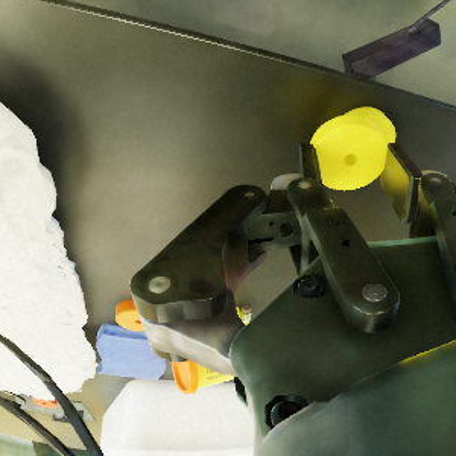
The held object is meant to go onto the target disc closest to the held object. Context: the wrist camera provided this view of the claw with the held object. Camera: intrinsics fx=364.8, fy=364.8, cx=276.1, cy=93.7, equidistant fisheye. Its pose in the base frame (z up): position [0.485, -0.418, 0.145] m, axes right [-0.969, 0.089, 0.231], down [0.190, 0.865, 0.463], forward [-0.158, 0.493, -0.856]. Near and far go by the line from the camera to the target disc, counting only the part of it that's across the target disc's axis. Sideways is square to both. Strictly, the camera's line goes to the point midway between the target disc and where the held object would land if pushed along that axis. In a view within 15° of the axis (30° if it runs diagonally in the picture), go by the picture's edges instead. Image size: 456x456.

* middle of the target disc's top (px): (366, 146)
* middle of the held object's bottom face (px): (346, 147)
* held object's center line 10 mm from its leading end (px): (350, 159)
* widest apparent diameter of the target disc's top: 69 px
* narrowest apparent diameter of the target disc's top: 48 px
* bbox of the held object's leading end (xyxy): [308, 113, 383, 177]
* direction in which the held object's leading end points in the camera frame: [-0.01, -0.41, 0.91]
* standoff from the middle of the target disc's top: 6.9 mm
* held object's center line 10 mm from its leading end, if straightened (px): (354, 160)
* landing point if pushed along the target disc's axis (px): (341, 139)
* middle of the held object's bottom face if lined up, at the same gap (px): (371, 154)

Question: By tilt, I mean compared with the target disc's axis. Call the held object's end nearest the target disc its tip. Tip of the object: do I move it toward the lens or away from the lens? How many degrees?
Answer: Toward the lens, 11°

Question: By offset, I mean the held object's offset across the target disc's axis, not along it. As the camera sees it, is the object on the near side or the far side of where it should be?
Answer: the near side

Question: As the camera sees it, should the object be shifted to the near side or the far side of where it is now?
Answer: the far side

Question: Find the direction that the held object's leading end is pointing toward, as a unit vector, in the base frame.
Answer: [-0.22, 0.10, -0.97]

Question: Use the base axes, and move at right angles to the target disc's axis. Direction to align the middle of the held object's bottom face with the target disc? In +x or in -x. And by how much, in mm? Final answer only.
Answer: -x, 14.1 mm

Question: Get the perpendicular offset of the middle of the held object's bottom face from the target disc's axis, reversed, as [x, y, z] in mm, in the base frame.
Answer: [-14.1, 8.8, 0.0]

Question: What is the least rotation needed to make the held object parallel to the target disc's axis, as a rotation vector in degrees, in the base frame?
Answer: [-6, -12, 0]

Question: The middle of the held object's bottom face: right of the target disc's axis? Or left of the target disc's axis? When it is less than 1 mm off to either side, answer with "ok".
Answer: left

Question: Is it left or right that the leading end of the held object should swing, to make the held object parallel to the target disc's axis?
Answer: left

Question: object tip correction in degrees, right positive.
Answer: -8
